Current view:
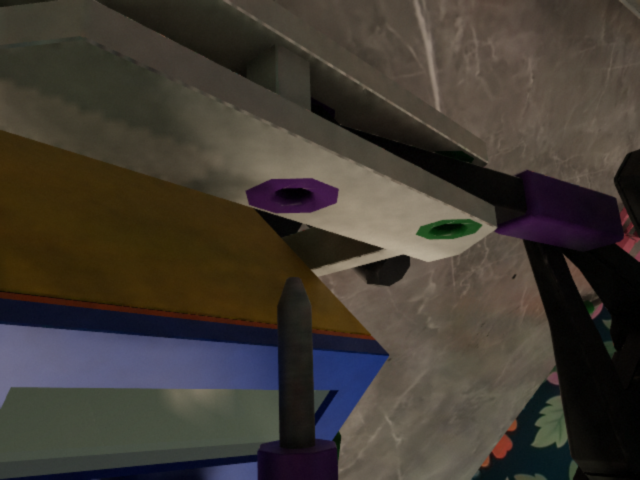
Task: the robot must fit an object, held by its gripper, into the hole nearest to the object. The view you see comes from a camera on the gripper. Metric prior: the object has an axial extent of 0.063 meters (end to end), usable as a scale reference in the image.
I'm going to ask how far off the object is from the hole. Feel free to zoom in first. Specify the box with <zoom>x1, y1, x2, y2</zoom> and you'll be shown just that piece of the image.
<zoom>110, 110, 480, 480</zoom>
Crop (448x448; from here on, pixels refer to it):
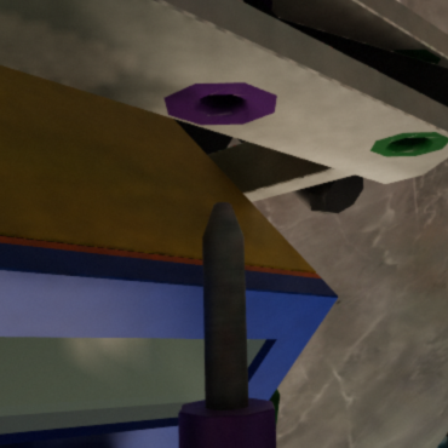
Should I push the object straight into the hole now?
Not yet. Tilt the object's back end 8° toward the viewer, pivoting on its leading end. Move the object 1.8 mm away from the viewer. Then guide it straight in.
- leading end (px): (222, 202)
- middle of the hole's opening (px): (221, 105)
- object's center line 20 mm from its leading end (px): (225, 344)
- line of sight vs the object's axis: 84°
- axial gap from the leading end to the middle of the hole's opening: 16.0 mm
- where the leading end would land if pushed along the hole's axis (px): (220, 101)
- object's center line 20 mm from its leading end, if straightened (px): (225, 345)
